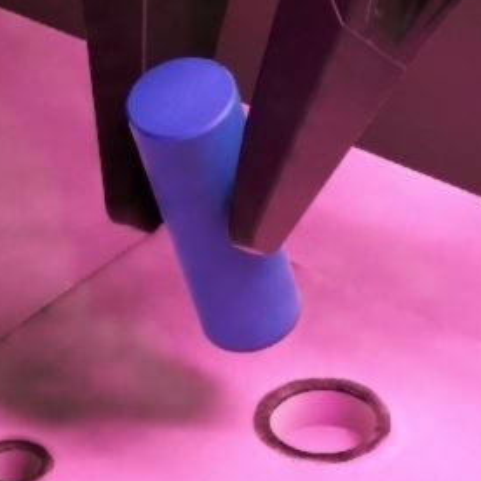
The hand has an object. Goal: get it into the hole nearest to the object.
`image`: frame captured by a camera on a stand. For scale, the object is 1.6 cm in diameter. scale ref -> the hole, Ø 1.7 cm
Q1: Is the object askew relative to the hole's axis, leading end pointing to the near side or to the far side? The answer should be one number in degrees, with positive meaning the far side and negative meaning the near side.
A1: 15
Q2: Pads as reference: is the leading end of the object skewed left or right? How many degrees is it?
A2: 0 deg
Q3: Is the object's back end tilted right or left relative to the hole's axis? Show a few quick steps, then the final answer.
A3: Leading end at (251, 313)
30 mm back along its center line: (209, 187)
If it were straight, that would be at (249, 150)
The difference has a component of 39.0 px left
At about 6.78 px/mm, that's 39.0 / 6.78 = 5.8 mm
Its back end leans asin(5.8 / 30) = 11° that way, so its leading end points right
Answer: Left
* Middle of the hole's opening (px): (323, 419)
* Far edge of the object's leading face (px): (249, 274)
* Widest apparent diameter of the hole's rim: 107 px
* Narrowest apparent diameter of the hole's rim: 66 px
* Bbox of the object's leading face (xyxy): [201, 273, 302, 354]
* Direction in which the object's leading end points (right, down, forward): [0.17, 0.65, 0.74]
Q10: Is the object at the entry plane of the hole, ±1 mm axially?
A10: No
